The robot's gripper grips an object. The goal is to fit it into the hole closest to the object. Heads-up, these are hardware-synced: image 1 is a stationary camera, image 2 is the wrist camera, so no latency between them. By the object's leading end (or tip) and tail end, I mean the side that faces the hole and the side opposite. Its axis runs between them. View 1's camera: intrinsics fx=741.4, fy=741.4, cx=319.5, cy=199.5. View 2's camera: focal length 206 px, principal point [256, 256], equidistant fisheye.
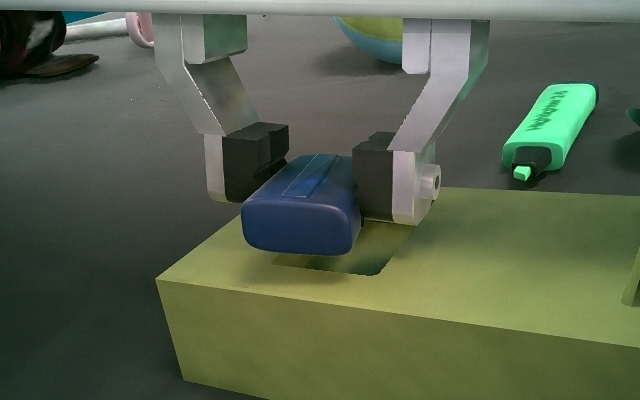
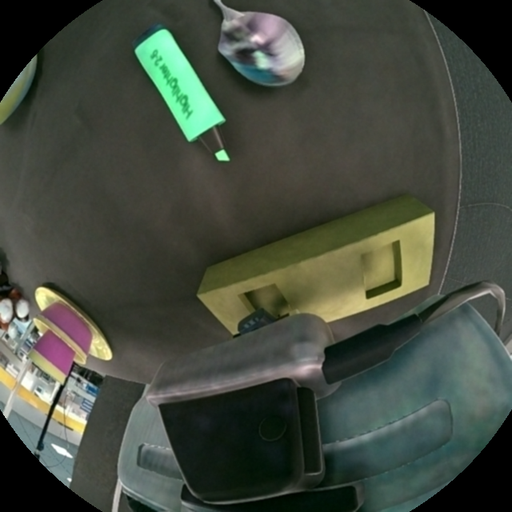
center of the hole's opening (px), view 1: [359, 230]
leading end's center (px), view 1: [317, 224]
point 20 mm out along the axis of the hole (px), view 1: [347, 157]
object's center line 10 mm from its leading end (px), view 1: [316, 185]
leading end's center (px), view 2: [268, 327]
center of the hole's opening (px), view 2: [269, 309]
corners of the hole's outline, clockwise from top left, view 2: [235, 295], [277, 282], [298, 321], [262, 329]
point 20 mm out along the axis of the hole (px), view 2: [268, 333]
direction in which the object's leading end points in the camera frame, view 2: [0.01, -0.46, 0.89]
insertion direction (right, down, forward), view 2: [0.07, -0.57, 0.82]
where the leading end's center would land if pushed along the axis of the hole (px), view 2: [269, 320]
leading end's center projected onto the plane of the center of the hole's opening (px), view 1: [321, 248]
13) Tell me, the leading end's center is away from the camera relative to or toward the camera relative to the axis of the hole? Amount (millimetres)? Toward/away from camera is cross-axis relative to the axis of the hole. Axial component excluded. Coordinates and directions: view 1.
toward, 7 mm
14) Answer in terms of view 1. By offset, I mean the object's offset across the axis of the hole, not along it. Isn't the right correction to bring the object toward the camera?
No
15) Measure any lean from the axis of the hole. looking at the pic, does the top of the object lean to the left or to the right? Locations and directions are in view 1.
right
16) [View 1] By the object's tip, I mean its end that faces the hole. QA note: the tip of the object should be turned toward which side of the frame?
Right
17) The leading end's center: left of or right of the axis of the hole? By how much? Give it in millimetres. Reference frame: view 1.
left, 10 mm
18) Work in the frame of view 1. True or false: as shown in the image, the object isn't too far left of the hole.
False
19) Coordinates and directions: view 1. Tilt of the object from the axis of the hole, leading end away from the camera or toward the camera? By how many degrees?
toward, 1 degree
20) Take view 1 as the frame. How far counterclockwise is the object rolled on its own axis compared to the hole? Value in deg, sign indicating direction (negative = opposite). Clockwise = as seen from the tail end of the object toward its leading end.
15
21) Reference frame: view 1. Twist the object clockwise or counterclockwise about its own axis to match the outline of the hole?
clockwise
